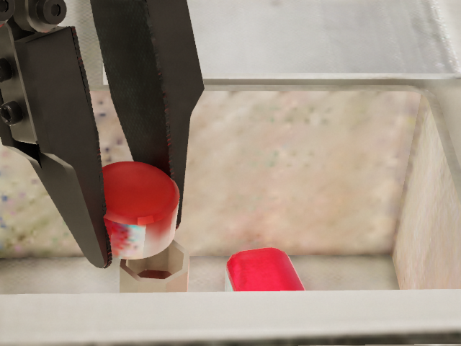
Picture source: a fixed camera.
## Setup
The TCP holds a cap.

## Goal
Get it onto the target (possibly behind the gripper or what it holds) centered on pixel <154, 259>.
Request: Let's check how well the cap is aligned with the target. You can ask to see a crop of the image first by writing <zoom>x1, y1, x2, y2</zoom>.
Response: <zoom>10, 116, 240, 346</zoom>
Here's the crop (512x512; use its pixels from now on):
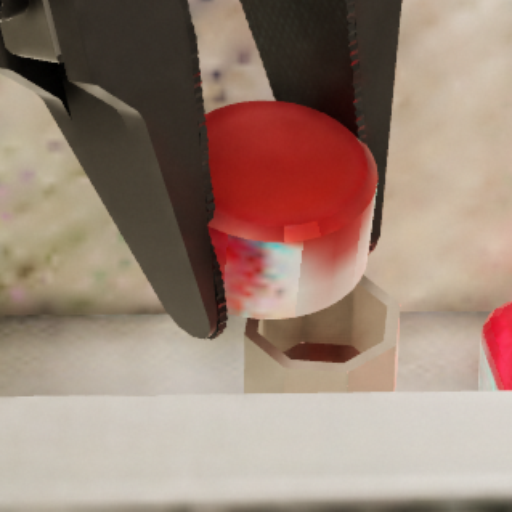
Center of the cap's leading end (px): [262, 250]
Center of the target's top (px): [322, 318]
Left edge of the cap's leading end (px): [157, 244]
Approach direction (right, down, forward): [-0.05, 0.78, 0.62]
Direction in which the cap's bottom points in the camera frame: [-0.11, 0.76, 0.63]
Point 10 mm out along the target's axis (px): [323, 249]
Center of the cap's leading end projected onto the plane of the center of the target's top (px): [262, 308]
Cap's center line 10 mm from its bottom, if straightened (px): [263, 179]
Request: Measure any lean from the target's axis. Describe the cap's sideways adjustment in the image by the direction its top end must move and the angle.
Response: Left, 3°
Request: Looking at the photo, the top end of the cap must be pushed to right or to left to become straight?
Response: left
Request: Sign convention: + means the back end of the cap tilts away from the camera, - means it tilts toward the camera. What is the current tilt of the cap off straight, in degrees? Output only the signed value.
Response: -2
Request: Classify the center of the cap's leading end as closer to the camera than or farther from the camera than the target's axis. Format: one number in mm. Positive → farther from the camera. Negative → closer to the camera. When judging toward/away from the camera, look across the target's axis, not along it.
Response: +1.6
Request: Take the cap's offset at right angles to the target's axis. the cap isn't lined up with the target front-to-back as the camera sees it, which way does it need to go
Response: forward, toward the camera
